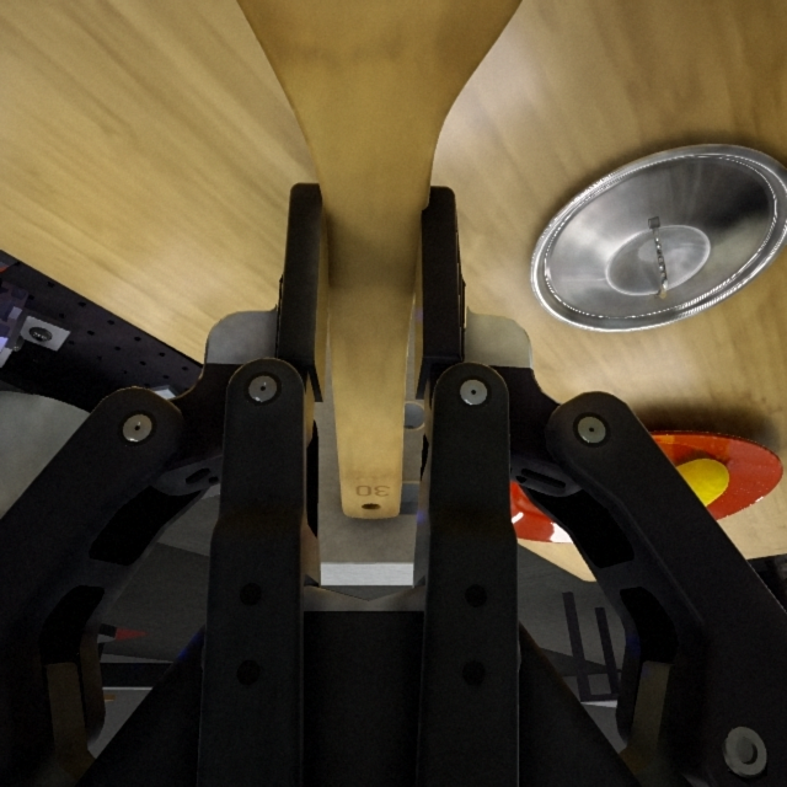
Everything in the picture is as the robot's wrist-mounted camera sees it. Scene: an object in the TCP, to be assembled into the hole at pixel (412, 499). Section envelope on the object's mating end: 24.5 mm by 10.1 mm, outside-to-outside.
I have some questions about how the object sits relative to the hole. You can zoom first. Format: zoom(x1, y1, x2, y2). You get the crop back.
zoom(210, 380, 490, 660)
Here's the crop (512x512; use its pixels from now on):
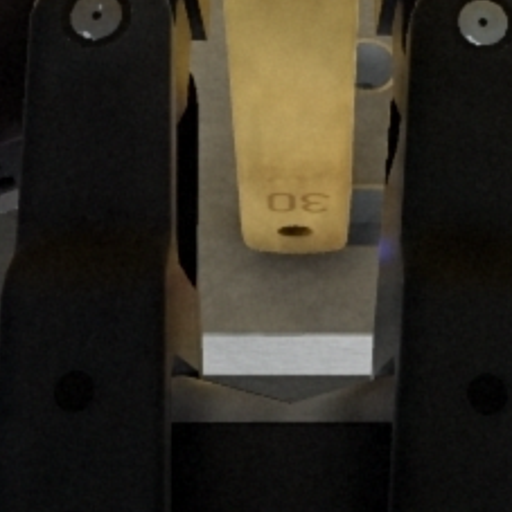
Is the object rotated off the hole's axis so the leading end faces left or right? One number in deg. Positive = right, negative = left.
0
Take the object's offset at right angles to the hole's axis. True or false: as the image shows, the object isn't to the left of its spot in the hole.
False
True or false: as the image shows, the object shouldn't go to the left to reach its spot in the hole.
True
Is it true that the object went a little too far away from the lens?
No
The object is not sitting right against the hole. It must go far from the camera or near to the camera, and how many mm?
Far from the camera, by 6.7 mm.
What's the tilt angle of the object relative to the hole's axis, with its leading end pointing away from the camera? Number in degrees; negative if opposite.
-1
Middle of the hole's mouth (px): [370, 217]
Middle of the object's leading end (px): [295, 237]
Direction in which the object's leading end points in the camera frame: [-0.03, 0.54, 0.84]
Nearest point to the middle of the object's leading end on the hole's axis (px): [371, 216]
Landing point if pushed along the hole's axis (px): [295, 238]
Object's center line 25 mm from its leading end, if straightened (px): [294, 198]
